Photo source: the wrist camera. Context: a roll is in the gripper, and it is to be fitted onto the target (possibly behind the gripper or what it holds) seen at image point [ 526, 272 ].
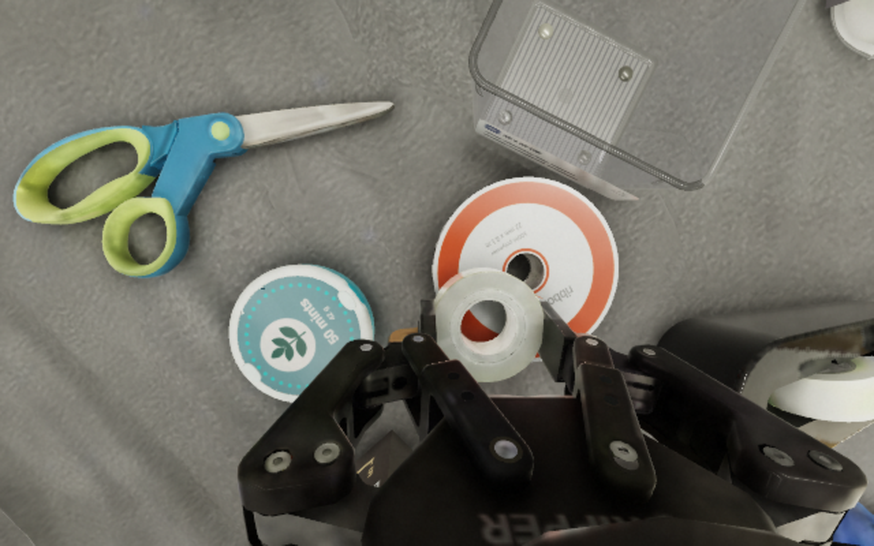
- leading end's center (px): (484, 316)
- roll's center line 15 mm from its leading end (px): (490, 323)
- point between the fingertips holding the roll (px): (482, 315)
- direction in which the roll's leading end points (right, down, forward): [-0.04, -0.11, 0.99]
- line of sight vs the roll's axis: 17 deg
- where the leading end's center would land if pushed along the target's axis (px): (483, 314)
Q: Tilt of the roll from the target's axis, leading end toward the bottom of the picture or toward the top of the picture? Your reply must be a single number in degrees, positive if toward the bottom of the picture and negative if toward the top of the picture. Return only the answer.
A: -1
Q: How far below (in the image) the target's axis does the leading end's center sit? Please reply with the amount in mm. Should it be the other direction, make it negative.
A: 22.6
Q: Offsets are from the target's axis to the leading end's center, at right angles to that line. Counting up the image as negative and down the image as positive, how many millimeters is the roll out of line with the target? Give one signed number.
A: +22.6 mm
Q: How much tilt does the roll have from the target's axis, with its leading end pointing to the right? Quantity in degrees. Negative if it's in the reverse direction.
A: 0
